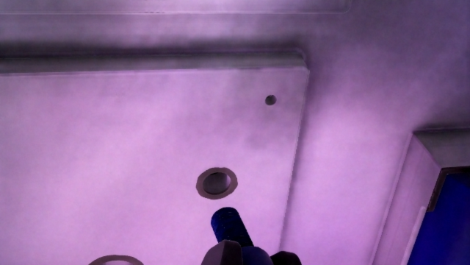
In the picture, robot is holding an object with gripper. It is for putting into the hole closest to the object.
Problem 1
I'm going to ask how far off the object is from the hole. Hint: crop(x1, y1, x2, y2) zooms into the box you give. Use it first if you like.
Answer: crop(140, 115, 290, 265)
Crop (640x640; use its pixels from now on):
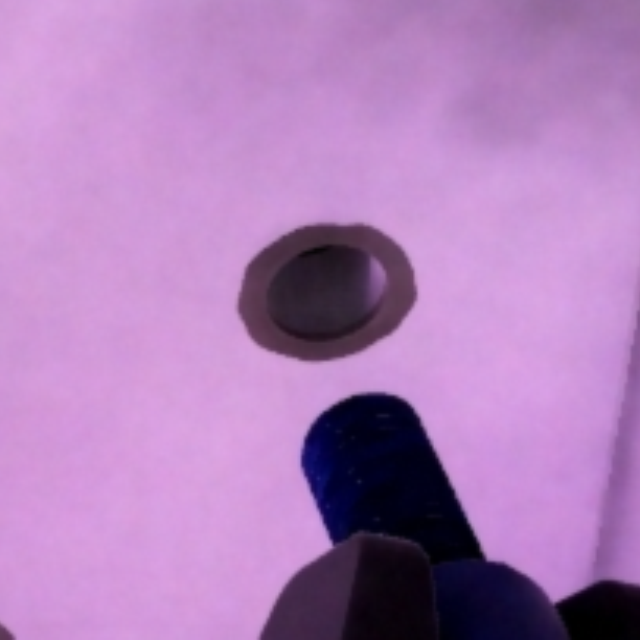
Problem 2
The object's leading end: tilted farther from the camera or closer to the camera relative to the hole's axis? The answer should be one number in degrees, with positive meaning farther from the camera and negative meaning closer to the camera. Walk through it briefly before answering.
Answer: Leading end at [360, 440]
10 mm back along its center line: [398, 535]
If it were straight, that would be at [391, 553]
The difference has a component of 13.8 px closer to the camera
At about 11.51 px/mm, that's 13.8 / 11.51 = 1.2 mm
Its back end leans asin(1.2 / 10) = 7° that way, so its leading end points farther from the camera
So: 7
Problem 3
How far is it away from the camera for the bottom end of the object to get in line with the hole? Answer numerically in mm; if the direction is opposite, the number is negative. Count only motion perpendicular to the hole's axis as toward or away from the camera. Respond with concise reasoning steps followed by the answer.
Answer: Leading end at [360, 440], hole at [327, 293]
Gap along the axis ≈ 19.2 mm
Pushed straight in, it lands at [308, 255]
Its miss has a component of 42.2 px closer to the camera
Scale that way ≈ 10.78 px/mm
Offset = 42.2 / 10.78 = 3.9 mm
So: 3.9
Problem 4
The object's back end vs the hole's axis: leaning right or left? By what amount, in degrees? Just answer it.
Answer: Right, 4°
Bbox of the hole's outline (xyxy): [265, 245, 387, 341]
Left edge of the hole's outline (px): [267, 310]
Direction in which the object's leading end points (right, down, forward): [-0.25, -0.44, 0.86]
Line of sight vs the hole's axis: 41°
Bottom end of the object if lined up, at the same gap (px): [379, 480]
